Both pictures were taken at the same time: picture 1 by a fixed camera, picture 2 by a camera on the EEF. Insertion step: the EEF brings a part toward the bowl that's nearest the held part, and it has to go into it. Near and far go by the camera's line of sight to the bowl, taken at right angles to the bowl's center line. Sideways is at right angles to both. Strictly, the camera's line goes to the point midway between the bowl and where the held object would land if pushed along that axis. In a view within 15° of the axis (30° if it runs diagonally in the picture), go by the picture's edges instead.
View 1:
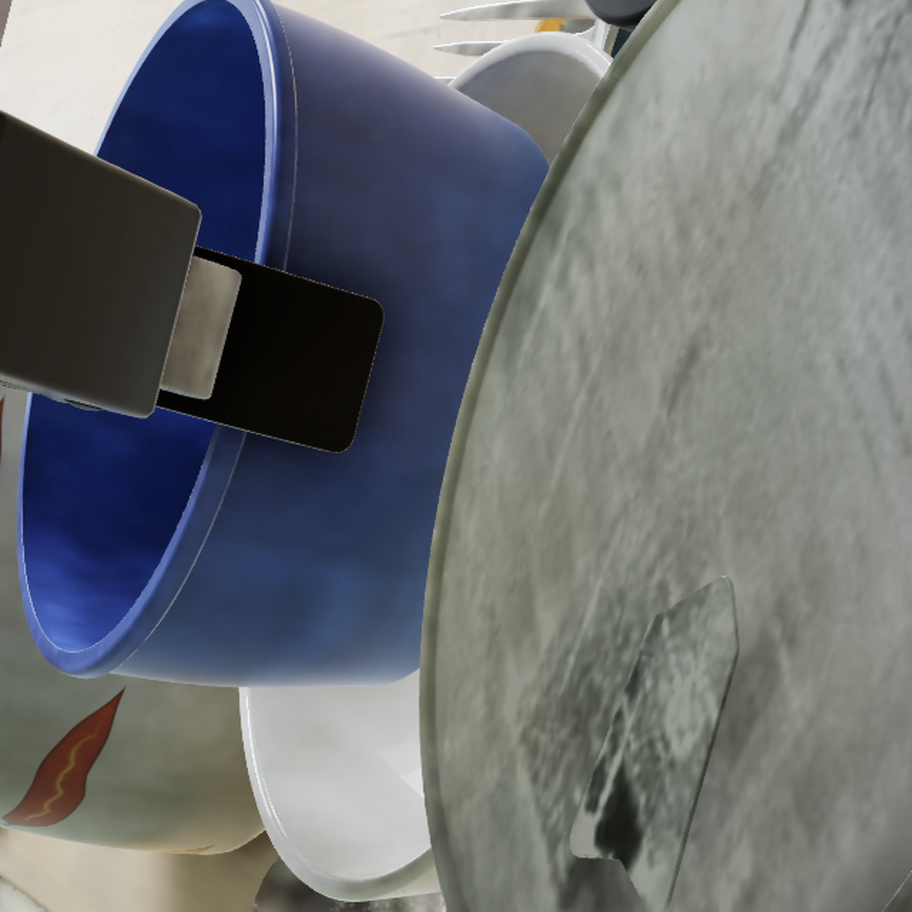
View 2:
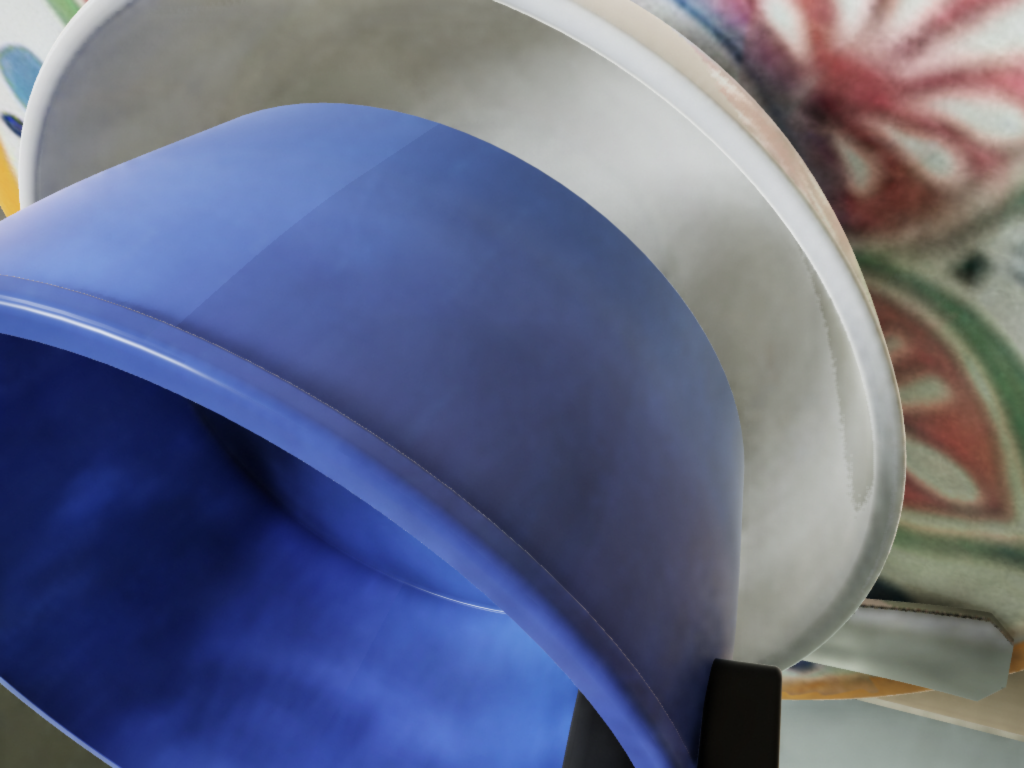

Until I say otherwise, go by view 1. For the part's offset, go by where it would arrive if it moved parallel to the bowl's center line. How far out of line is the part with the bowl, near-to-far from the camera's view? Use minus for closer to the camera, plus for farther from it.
-5.6 mm
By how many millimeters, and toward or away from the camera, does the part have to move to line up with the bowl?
5.6 mm away from the camera.
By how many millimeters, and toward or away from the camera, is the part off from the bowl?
5.6 mm toward the camera.
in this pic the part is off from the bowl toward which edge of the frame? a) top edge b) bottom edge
a
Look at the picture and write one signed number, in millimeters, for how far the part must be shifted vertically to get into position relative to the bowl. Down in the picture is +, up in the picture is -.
+8.7 mm
